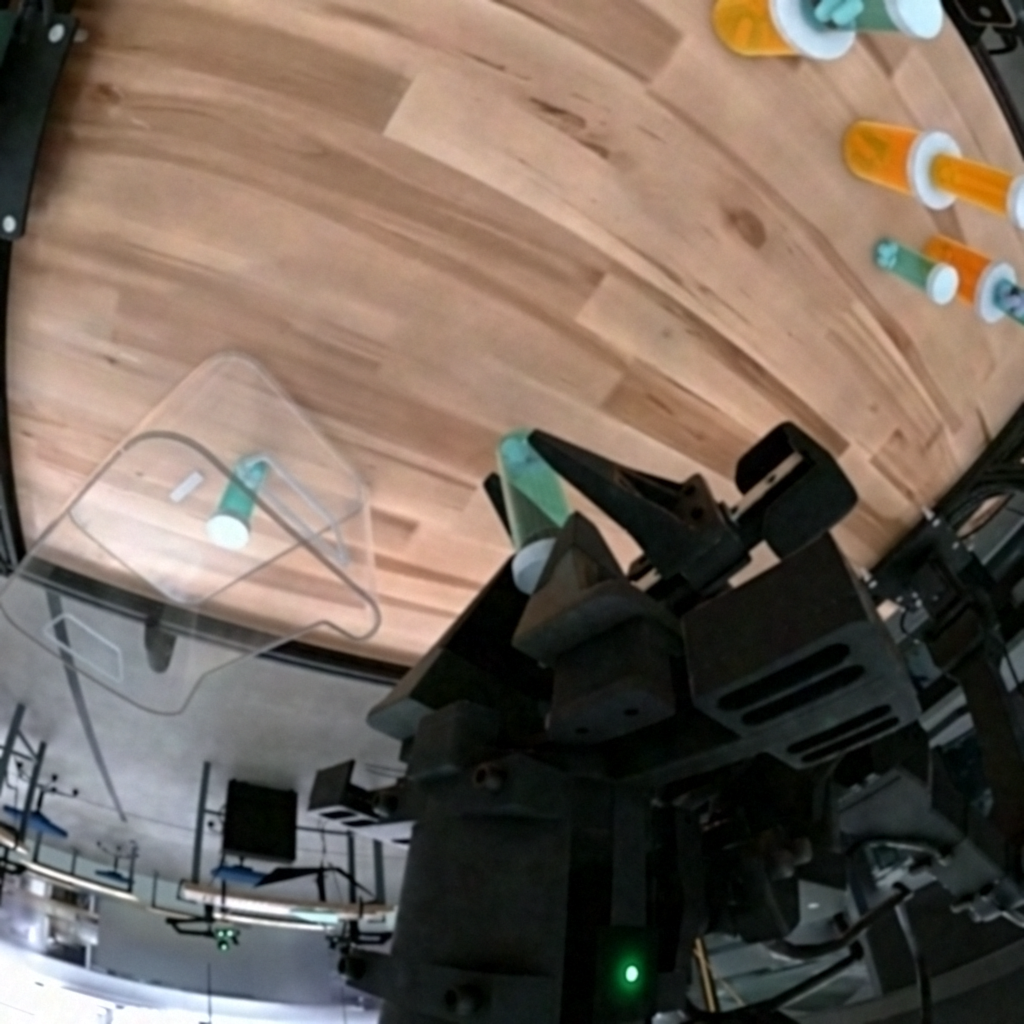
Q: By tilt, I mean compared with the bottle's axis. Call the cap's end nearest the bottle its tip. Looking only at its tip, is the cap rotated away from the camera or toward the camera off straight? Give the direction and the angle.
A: Toward the camera, 8°

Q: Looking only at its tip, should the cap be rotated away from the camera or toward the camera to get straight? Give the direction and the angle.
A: Away from the camera, 8°

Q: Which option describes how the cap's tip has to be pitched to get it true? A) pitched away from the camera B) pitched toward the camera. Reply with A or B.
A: A

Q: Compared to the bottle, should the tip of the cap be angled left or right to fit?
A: Left.

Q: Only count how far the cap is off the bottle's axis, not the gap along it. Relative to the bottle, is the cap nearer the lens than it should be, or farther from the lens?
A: Farther

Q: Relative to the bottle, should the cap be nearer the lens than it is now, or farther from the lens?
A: Nearer

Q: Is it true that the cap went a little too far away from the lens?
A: Yes
